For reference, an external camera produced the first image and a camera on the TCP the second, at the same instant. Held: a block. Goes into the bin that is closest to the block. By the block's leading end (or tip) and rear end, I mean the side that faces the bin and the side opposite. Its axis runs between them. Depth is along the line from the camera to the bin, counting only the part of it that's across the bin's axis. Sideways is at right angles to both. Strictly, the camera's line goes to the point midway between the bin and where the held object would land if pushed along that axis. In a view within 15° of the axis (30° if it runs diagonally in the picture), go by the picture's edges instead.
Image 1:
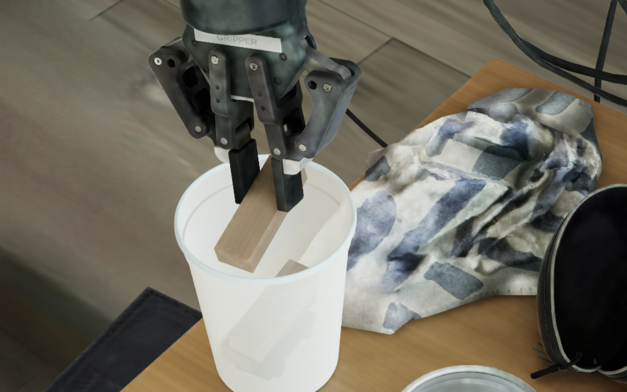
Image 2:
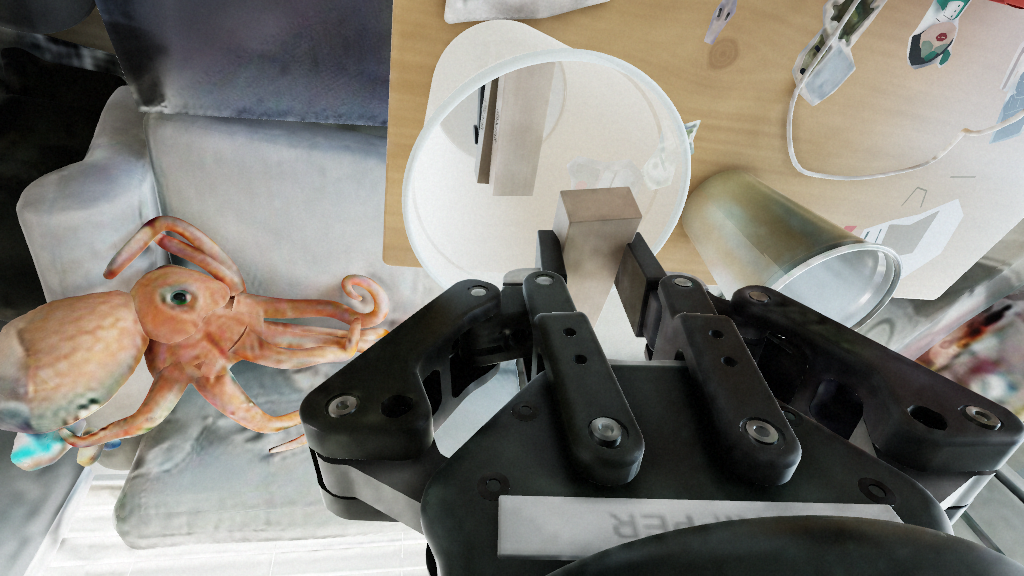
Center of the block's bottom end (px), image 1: (263, 219)
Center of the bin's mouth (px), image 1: (265, 215)
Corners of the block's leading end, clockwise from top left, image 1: (273, 167), (308, 178), (253, 273), (218, 261)
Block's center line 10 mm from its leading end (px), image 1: (260, 210)
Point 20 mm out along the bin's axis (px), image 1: (263, 192)
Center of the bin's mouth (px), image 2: (551, 211)
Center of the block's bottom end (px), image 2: (574, 258)
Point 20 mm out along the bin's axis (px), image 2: (564, 239)
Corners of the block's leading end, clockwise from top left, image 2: (559, 189), (629, 185), (585, 305), (534, 310)
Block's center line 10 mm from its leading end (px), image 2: (580, 277)
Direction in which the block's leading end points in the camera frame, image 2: [-0.16, -0.81, 0.56]
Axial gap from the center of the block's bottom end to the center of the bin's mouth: 12.4 mm
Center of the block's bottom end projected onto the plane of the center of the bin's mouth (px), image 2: (566, 240)
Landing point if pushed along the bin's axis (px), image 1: (264, 233)

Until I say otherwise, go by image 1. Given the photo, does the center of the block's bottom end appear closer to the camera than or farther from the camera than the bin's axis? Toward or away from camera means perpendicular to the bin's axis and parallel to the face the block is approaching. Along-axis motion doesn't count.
Closer

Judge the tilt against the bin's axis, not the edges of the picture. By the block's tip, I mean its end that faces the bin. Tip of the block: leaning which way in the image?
Right

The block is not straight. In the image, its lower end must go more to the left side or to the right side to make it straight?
left

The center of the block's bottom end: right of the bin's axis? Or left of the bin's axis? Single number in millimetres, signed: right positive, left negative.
-1.2

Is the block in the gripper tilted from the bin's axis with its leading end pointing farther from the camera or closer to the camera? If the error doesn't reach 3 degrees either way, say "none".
Farther

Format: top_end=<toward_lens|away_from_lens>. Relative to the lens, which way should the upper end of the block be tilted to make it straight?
top_end=away_from_lens

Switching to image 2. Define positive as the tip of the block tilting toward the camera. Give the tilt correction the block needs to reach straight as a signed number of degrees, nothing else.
-13

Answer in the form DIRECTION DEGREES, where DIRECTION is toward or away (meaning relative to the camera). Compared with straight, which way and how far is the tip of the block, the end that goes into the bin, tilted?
toward 13
